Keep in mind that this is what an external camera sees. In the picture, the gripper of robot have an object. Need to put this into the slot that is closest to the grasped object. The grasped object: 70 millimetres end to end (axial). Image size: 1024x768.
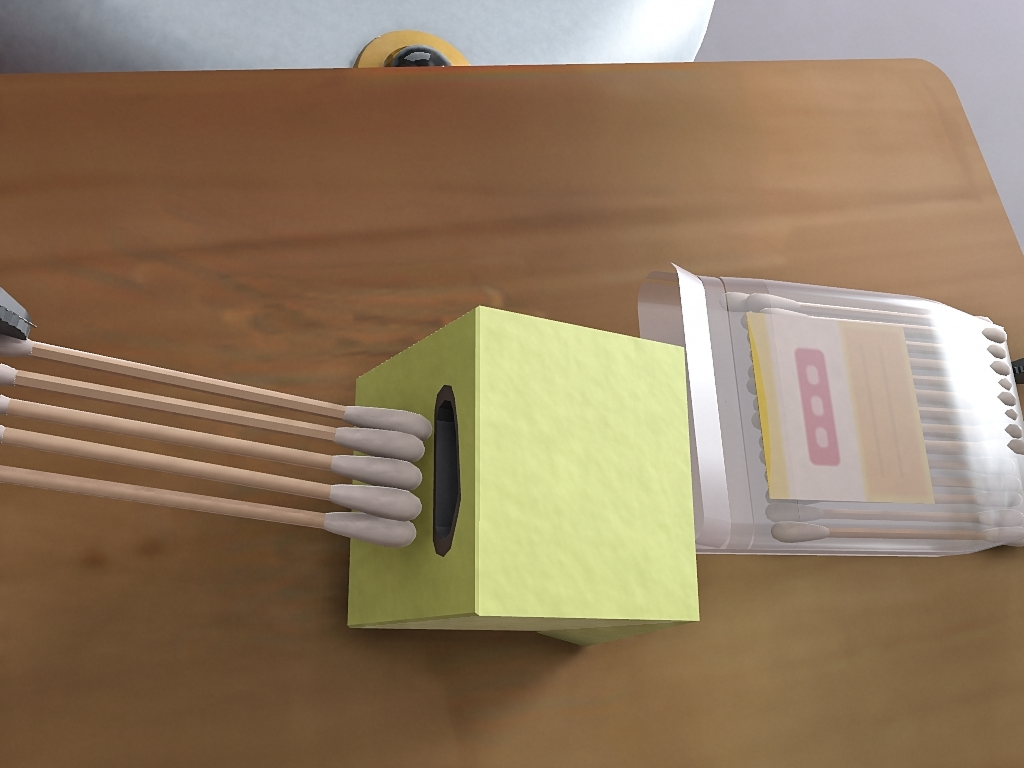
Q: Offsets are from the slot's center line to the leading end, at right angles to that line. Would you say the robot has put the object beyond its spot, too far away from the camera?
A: Yes

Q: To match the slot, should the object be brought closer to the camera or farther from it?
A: Closer

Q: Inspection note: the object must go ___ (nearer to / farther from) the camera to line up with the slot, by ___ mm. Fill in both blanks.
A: Nearer to, 1 mm

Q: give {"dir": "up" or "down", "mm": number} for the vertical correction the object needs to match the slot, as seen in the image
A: {"dir": "up", "mm": 2}

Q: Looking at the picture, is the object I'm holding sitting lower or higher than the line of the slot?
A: lower

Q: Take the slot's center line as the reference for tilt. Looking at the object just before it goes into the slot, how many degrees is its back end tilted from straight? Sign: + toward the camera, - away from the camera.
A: -11°

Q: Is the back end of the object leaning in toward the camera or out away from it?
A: away

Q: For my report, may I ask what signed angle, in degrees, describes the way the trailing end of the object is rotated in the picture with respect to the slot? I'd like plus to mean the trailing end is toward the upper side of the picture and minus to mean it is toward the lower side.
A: +4°

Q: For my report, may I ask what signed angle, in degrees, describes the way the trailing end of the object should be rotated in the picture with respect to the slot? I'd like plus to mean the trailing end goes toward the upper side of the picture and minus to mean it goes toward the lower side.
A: -4°

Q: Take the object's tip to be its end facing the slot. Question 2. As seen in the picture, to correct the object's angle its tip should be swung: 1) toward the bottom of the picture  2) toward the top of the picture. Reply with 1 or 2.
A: 2
